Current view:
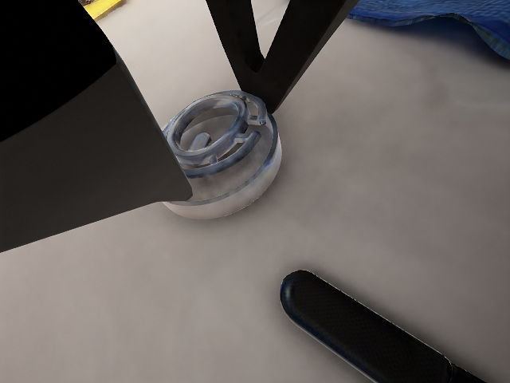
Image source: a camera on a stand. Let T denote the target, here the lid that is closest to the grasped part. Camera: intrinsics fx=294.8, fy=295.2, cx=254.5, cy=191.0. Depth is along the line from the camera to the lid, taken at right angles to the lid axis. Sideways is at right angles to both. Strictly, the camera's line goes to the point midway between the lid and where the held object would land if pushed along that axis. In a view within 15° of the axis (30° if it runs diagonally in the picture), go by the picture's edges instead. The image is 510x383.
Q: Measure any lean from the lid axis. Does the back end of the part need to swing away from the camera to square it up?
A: No

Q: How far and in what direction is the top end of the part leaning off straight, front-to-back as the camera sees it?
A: 6° away from the camera

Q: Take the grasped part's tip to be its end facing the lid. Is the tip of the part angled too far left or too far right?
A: Too far right

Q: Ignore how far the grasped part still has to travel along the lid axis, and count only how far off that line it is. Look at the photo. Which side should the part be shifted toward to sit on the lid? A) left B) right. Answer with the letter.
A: A
